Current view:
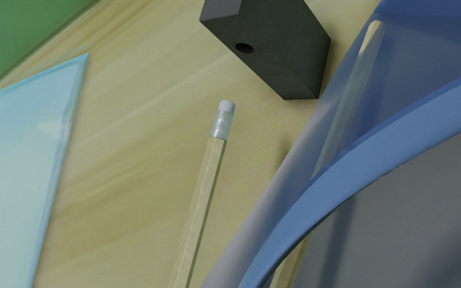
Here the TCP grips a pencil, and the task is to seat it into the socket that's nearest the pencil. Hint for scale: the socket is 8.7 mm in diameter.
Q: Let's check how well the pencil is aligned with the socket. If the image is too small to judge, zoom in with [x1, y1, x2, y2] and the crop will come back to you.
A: [140, 0, 330, 190]
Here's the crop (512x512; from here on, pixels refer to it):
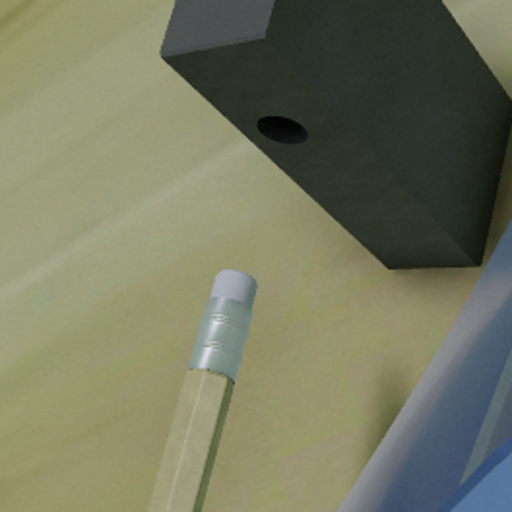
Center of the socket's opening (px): [282, 130]
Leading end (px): [237, 277]
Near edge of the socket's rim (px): [285, 117]
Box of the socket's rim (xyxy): [256, 115, 308, 144]
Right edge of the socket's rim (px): [308, 137]
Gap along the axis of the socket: 25.0 mm
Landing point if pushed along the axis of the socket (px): [274, 143]
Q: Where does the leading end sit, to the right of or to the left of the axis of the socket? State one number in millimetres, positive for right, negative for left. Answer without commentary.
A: -0.7
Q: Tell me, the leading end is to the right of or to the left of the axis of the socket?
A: Left
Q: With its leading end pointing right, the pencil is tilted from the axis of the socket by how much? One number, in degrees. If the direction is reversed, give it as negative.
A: 0
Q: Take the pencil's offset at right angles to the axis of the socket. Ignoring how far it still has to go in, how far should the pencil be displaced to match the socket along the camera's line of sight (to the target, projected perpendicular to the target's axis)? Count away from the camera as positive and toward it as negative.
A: -5.1 mm
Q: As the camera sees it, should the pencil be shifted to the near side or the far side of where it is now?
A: the near side
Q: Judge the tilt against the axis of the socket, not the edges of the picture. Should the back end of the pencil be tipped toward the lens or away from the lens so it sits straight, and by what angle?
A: Away from the lens, 4°
